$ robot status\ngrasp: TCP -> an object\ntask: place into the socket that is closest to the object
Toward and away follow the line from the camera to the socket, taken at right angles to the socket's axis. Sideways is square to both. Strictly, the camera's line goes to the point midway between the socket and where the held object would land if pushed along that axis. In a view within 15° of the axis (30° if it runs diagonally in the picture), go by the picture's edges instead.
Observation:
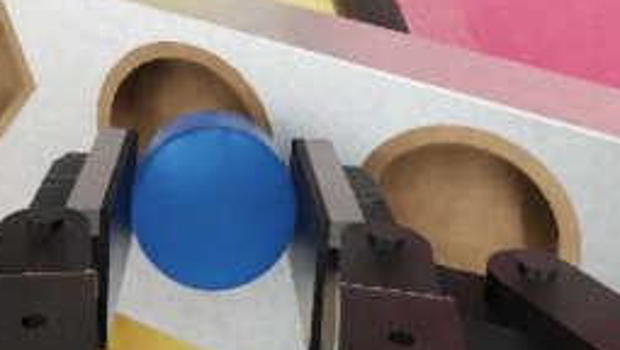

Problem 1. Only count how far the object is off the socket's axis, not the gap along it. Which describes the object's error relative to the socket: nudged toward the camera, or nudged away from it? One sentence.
It's nudged toward the camera.

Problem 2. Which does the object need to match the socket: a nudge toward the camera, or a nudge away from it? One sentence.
It needs a nudge away from the camera.

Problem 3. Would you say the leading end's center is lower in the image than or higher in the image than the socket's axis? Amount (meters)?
0.011 m lower

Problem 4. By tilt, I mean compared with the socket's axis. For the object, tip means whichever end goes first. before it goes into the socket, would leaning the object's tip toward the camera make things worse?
no

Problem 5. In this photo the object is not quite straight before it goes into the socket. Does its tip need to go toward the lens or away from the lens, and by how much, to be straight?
Toward the lens, 28°
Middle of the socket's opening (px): (181, 136)
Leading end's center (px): (212, 187)
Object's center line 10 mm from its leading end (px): (212, 199)
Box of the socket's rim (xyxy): [110, 57, 258, 212]
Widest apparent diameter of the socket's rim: 167 px
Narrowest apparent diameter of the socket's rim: 135 px
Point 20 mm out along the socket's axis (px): (133, 178)
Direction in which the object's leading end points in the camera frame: [-0.01, 0.01, 1.00]
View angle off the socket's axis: 36°
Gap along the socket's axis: 0.009 m
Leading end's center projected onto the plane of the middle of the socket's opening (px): (230, 167)
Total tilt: 29°
